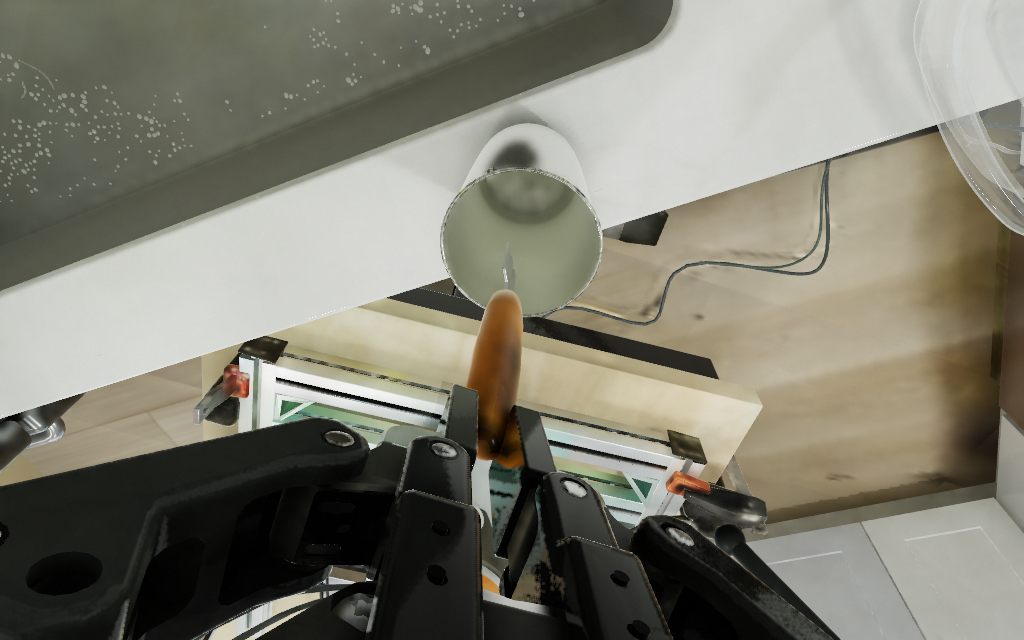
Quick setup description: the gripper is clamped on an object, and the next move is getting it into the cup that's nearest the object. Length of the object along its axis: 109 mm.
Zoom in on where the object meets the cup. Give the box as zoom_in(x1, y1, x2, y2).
zoom_in(380, 140, 720, 480)
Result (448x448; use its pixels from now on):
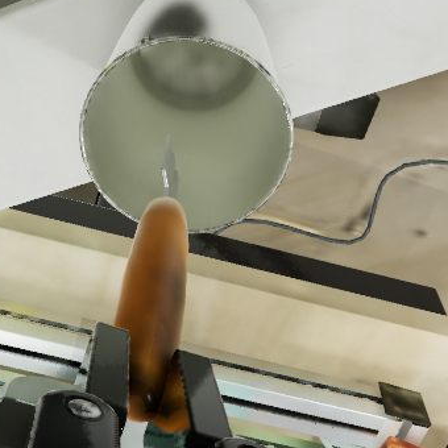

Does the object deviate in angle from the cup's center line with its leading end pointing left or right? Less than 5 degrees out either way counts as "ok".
ok

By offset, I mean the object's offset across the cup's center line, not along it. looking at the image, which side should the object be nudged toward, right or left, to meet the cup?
right

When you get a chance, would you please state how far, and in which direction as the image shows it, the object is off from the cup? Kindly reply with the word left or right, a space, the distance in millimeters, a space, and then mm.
left 3 mm

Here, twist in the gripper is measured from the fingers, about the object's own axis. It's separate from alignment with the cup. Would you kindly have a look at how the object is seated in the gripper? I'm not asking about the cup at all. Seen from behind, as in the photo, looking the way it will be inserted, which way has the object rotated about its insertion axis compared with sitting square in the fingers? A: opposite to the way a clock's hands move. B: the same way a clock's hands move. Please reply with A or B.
A

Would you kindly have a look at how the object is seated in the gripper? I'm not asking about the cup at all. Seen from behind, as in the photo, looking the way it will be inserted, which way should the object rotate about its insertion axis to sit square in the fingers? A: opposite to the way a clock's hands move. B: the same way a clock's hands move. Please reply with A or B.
B

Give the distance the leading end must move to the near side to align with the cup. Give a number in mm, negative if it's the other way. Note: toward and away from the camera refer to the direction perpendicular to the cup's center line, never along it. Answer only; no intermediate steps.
5

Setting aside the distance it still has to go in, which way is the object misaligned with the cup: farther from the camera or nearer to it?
Farther
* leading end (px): (173, 156)
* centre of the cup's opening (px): (185, 142)
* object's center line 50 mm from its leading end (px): (159, 240)
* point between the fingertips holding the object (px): (137, 382)
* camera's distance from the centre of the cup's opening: 23.9 cm
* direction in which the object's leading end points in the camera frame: [0.07, -0.51, 0.85]
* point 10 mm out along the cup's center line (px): (184, 156)
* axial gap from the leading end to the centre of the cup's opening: 1 mm
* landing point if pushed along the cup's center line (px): (173, 155)
